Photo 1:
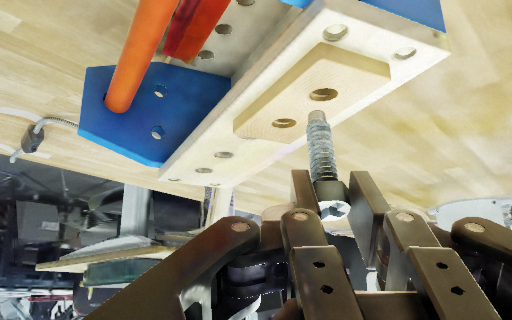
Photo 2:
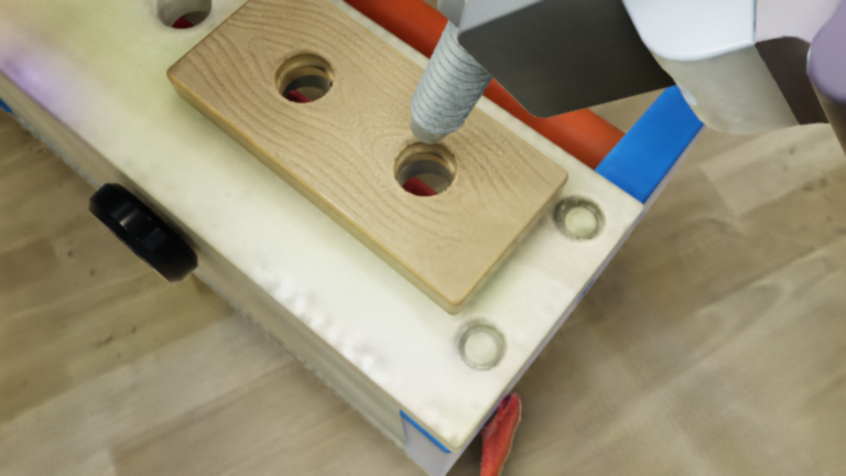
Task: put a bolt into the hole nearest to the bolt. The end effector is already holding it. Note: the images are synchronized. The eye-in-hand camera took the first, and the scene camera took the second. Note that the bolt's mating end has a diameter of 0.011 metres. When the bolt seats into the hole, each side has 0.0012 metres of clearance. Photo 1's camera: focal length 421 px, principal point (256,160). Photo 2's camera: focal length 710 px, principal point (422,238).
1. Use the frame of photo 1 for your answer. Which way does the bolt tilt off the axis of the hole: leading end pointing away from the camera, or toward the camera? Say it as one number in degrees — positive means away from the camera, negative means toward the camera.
14.6

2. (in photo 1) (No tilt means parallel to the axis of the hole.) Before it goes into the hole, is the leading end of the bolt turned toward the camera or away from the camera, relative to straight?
away

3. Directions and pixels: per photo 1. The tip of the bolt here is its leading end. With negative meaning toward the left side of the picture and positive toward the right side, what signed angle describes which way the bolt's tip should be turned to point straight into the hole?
+2.5°
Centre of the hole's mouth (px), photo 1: (323,95)
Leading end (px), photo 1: (316,114)
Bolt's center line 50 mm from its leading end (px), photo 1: (328,209)
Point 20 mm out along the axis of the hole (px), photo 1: (326,133)
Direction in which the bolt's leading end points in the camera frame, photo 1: [-0.02, -0.83, 0.56]
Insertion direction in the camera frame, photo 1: [-0.02, -0.94, 0.33]
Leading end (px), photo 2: (428,127)
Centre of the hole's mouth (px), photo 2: (425,167)
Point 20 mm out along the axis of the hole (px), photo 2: (425,119)
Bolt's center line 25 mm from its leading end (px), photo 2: (464,61)
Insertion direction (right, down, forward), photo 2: [0.00, 0.38, 0.93]
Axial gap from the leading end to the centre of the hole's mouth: 10.2 mm
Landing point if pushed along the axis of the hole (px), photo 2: (427,151)
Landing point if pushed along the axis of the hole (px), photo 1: (314,95)

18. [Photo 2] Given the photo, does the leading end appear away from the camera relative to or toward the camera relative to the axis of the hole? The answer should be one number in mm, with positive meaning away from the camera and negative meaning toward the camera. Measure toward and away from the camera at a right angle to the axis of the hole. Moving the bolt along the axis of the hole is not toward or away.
4.2

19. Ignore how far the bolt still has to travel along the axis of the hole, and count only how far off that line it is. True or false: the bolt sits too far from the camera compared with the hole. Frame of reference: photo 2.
True

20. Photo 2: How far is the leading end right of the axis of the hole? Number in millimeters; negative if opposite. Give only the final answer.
0.6
